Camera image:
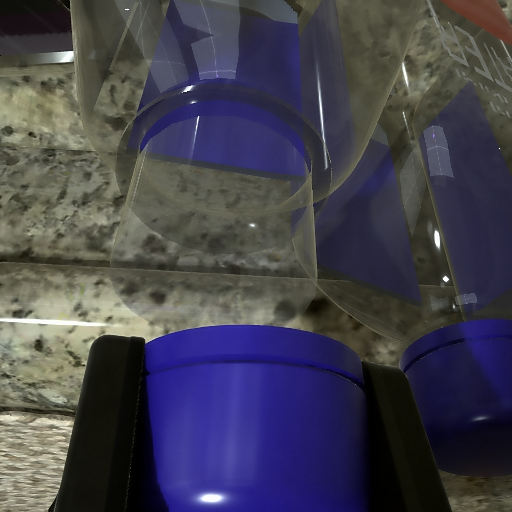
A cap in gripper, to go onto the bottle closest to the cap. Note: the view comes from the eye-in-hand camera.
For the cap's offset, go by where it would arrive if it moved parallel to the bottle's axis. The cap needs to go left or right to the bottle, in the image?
Left
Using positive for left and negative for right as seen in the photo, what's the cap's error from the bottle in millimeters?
-5.1 mm
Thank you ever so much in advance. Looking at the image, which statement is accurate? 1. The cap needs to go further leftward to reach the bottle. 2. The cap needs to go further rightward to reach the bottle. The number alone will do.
1
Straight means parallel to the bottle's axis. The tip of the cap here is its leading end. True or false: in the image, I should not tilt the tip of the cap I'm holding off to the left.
True
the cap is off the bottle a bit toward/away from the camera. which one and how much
away, 12.1 mm
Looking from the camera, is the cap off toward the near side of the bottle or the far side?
Far side
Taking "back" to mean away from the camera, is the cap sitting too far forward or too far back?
too far back
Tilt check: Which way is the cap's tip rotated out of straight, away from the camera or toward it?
The tip is rotated 10° toward the camera.
